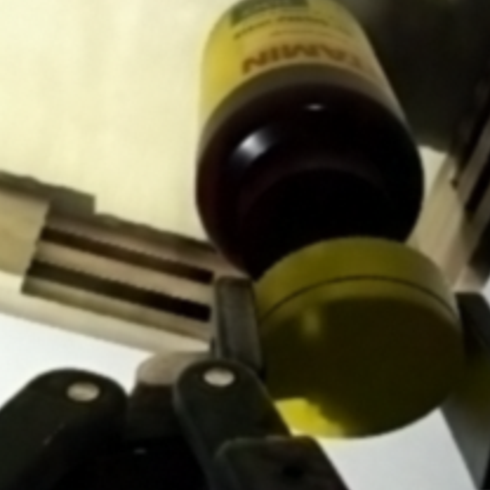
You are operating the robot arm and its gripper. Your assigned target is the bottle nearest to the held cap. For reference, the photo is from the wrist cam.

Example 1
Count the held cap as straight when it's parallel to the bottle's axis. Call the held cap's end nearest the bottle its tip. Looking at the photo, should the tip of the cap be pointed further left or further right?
It should be pointed further left.
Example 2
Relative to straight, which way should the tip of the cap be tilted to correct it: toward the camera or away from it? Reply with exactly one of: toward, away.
away
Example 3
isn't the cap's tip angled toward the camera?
yes
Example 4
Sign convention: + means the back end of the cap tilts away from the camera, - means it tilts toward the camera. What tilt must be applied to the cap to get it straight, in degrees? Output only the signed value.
-10
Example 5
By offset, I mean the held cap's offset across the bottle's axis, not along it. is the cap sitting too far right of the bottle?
yes
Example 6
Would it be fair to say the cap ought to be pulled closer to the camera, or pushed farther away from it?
pulled
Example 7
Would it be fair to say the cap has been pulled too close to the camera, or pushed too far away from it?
pushed
